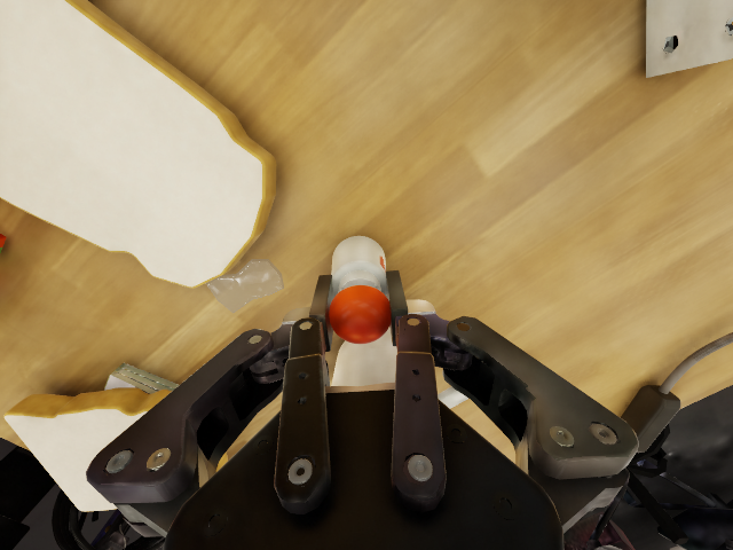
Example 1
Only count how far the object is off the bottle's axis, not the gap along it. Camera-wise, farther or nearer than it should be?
Farther
